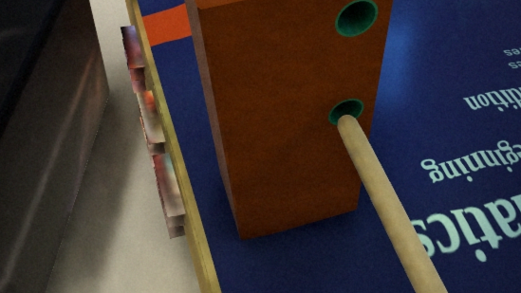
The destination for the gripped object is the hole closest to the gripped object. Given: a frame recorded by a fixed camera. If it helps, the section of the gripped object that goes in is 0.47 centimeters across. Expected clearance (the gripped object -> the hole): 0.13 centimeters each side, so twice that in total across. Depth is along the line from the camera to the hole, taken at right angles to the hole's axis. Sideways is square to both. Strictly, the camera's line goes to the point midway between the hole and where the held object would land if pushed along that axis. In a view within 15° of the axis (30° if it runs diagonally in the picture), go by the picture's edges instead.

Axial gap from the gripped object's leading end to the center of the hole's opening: 4 mm
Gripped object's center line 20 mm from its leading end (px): [382, 194]
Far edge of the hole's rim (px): [350, 120]
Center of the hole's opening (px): [346, 112]
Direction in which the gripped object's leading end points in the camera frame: [-0.29, -0.77, 0.57]
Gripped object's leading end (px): [344, 120]
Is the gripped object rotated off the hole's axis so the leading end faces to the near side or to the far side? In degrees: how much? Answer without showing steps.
1° to the far side
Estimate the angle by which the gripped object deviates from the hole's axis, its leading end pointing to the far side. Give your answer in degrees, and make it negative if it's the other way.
1
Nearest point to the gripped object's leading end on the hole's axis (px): [353, 126]
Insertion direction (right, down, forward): [-0.30, -0.78, 0.55]
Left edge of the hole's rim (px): [331, 119]
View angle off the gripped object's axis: 53°
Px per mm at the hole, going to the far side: 2.7
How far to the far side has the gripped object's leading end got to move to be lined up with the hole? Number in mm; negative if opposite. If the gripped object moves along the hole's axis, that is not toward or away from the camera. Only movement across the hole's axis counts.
3
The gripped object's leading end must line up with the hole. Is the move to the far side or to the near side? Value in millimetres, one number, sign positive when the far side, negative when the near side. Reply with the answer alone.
3
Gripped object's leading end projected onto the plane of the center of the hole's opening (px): [337, 105]
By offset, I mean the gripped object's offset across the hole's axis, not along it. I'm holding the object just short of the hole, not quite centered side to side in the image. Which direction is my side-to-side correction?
Rightward.
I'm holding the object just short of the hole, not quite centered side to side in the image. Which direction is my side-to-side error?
Leftward.
